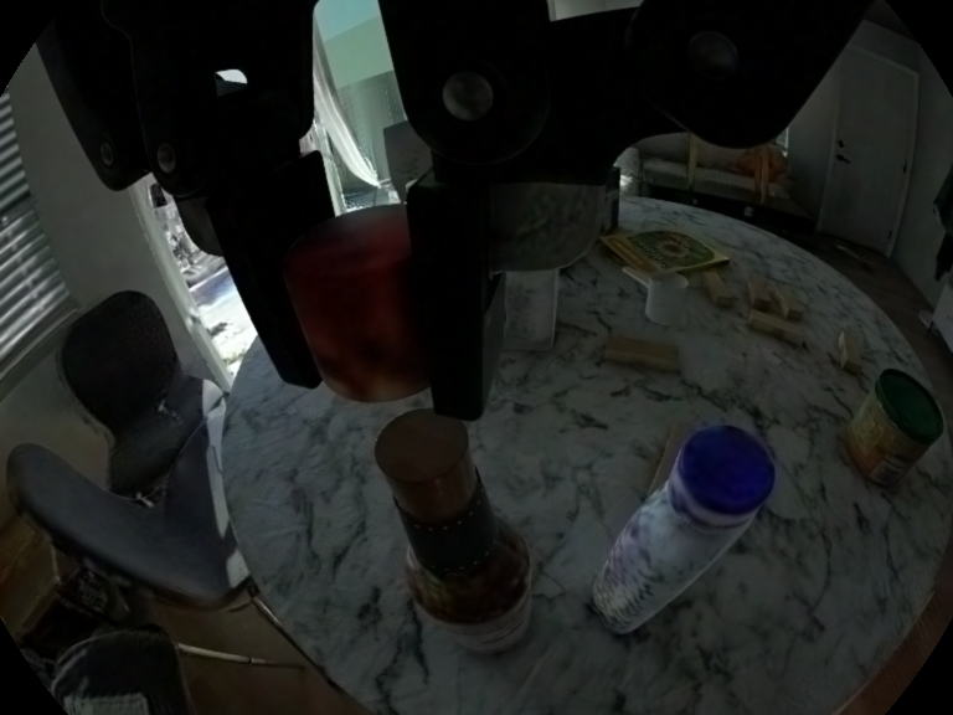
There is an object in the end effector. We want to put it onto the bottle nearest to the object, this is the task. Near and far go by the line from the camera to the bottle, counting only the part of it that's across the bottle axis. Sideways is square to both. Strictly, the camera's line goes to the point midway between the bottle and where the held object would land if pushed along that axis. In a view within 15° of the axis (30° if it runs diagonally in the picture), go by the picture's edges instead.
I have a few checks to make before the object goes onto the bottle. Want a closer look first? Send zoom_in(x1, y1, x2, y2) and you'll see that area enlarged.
zoom_in(200, 210, 610, 620)
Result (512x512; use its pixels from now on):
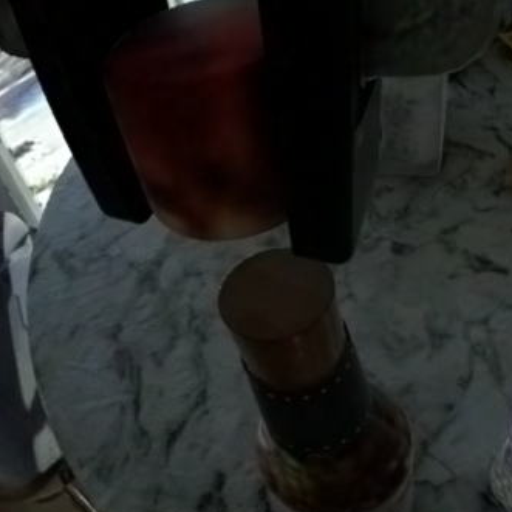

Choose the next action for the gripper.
Tilt the object's back end 7° to the far side, pivoting on its bottom. Then push it straight on.
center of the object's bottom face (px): (236, 169)
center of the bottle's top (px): (274, 290)
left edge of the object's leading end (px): (148, 196)
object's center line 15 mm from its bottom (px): (212, 75)
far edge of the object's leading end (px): (221, 119)
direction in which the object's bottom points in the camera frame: [0.05, 0.72, 0.69]
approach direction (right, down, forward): [0.11, 0.78, 0.61]
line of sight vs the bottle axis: 42°
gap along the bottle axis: 26.4 mm
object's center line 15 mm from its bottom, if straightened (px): (207, 70)
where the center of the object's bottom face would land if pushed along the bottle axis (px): (276, 291)
